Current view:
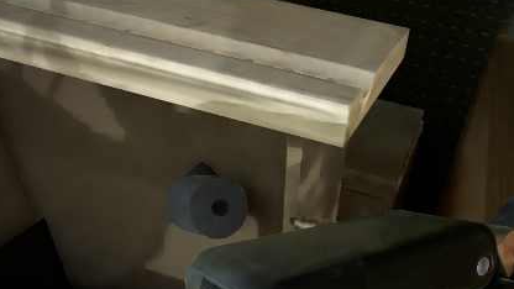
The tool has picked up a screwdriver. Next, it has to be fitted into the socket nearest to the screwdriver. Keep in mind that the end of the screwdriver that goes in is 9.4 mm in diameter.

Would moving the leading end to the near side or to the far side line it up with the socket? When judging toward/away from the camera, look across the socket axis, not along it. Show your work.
Leading end at [290, 219], socket at [220, 207]
Gap along the axis ≈ 96.1 mm
Pushed straight in, it lands at [212, 206]
Its miss has a component of 7.6 px to the near side
Scale that way ≈ 1.33 px/mm
Offset = 7.6 / 1.33 = 5.7 mm
Answer: far side

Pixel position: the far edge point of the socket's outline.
[228, 209]

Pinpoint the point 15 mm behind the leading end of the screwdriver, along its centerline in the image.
[306, 223]

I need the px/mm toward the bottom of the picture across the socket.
1.4

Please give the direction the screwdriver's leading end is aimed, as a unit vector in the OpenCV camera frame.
[-0.66, -0.13, 0.74]

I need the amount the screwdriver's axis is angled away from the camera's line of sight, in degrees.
35°

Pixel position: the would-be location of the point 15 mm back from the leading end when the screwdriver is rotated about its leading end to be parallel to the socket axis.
[306, 222]
